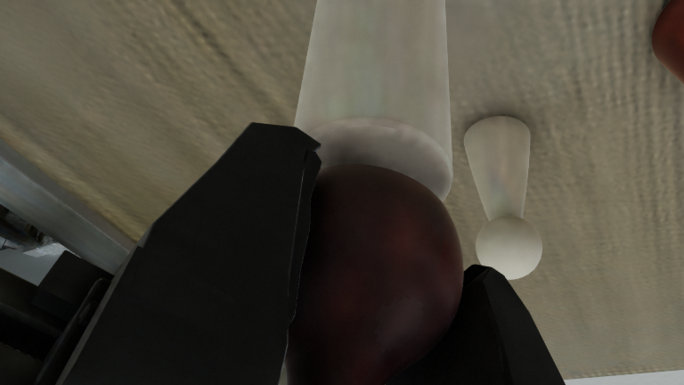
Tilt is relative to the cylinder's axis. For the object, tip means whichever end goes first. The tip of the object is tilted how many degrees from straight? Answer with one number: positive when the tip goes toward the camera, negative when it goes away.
-5°
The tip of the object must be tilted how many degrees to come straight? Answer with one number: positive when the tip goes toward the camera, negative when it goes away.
+5°
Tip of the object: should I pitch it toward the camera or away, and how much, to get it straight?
Toward, 5°
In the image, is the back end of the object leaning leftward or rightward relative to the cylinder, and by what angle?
Leftward, 8°
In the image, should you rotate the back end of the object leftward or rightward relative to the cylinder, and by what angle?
Rightward, 8°
